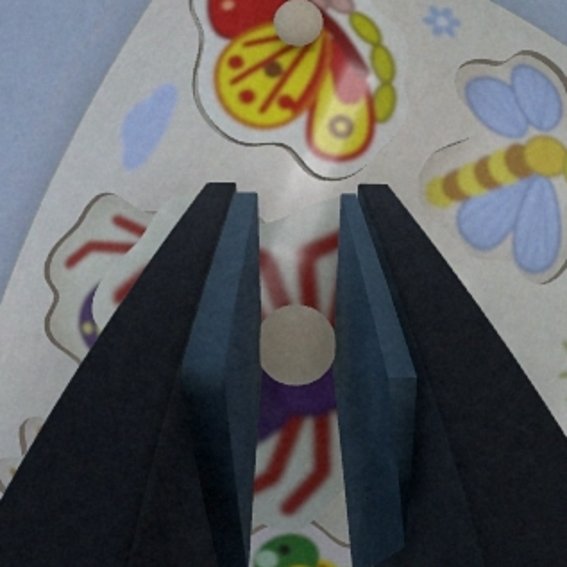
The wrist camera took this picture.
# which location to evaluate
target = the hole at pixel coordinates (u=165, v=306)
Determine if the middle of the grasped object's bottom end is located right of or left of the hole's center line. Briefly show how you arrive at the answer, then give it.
Leading end at [282, 361], hole at [165, 306]
Gap along the axis ≈ 35.3 mm
Pushed straight in, it lands at [283, 339]
Its miss has a component of 118.9 px right
Scale that way ≈ 4.1 px/mm
Offset = 118.9 / 4.1 = 29.0 mm
=> right

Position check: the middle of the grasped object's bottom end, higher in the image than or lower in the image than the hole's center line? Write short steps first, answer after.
Leading end at [282, 361], hole at [165, 306]
Gap along the axis ≈ 35.3 mm
Pushed straight in, it lands at [283, 339]
Its miss has a component of 33.4 px down in the image
Scale that way ≈ 4.13 px/mm
Offset = 33.4 / 4.13 = 8.1 mm
=> lower
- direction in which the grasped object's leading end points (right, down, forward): [-0.02, -0.03, 1.00]
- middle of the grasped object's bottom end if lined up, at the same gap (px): [118, 314]
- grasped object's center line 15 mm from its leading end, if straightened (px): [282, 377]
